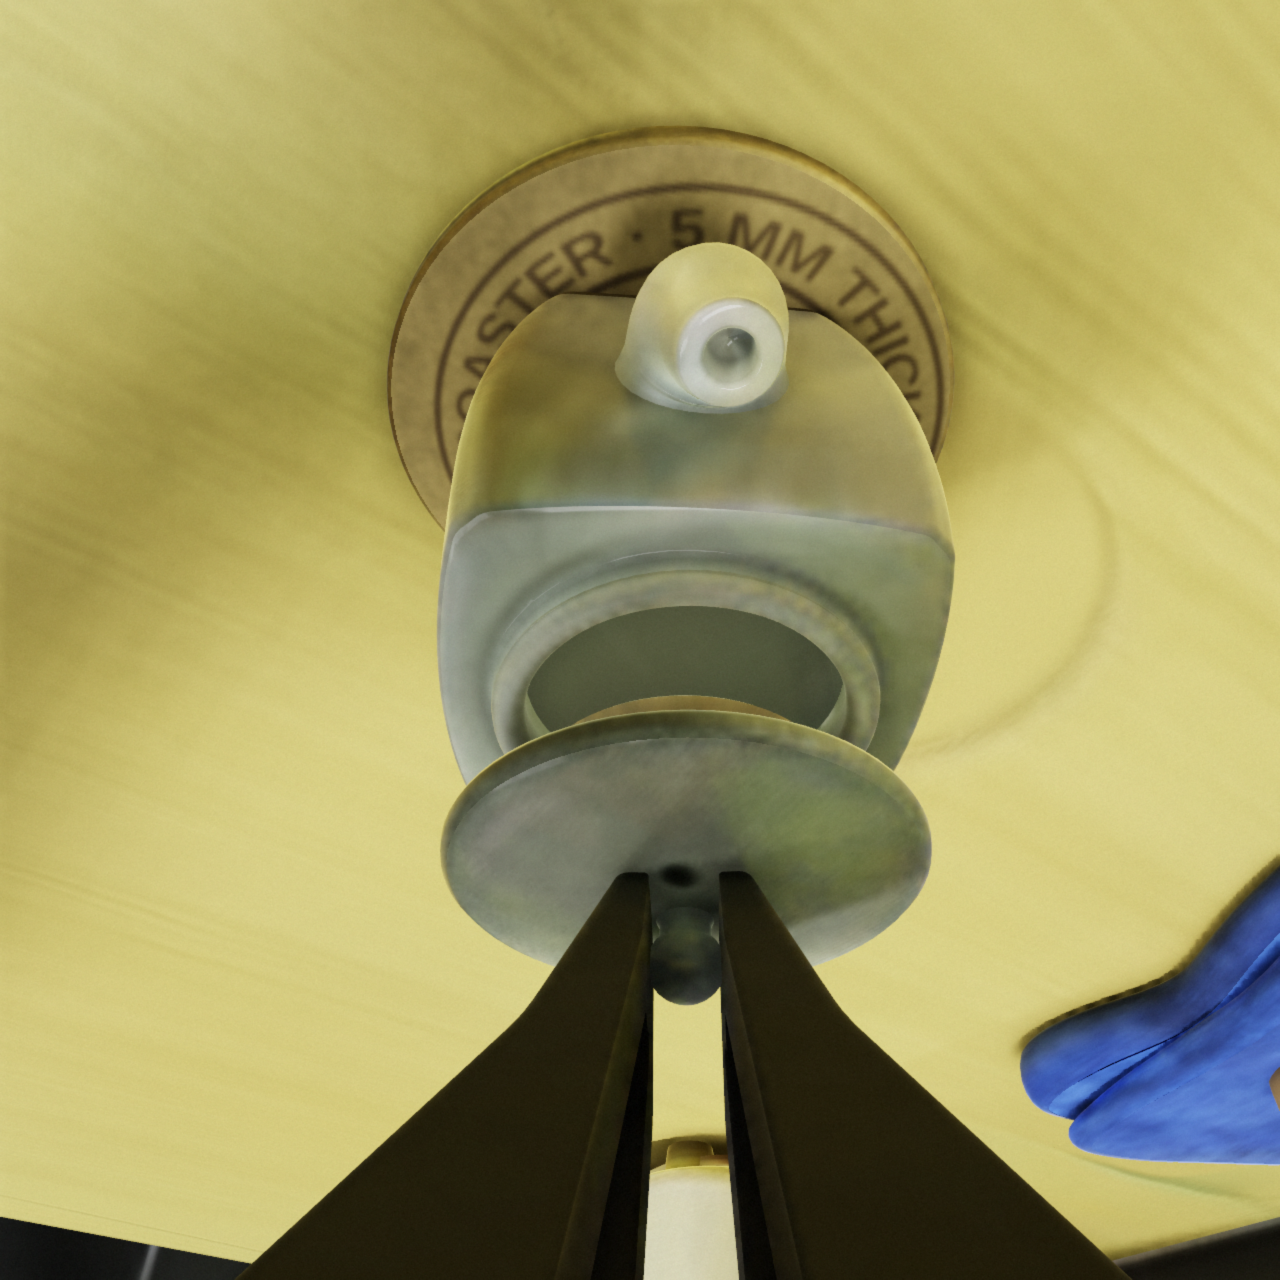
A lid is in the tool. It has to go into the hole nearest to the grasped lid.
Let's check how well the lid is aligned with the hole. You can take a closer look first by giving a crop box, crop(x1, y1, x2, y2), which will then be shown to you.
crop(360, 490, 970, 1100)
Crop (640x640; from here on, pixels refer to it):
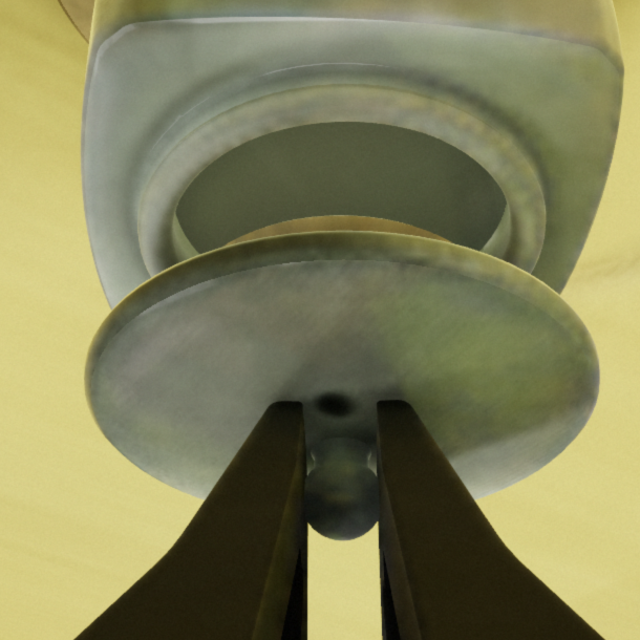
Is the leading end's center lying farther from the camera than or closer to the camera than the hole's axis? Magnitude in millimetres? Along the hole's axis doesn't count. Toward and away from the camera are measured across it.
Farther, 3.2 mm
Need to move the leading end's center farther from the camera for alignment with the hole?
No
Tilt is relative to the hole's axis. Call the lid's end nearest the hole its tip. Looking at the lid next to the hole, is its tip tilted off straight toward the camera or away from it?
Its tip is tilted off toward the camera.
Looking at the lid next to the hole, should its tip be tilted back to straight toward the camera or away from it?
Its tip should be tilted back away from the camera.
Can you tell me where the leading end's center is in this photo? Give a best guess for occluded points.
(338, 313)
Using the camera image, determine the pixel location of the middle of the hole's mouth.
(342, 250)
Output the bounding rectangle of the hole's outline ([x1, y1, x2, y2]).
[169, 127, 516, 350]
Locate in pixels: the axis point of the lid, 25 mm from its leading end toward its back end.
(342, 519)
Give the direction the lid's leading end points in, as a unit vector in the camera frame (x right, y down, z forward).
[0.01, -0.73, 0.68]
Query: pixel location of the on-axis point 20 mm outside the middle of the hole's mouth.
(346, 396)
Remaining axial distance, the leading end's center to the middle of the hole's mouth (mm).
6.7 mm
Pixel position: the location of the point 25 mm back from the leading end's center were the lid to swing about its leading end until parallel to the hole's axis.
(343, 515)
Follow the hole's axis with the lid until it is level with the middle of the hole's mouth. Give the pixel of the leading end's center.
(337, 268)
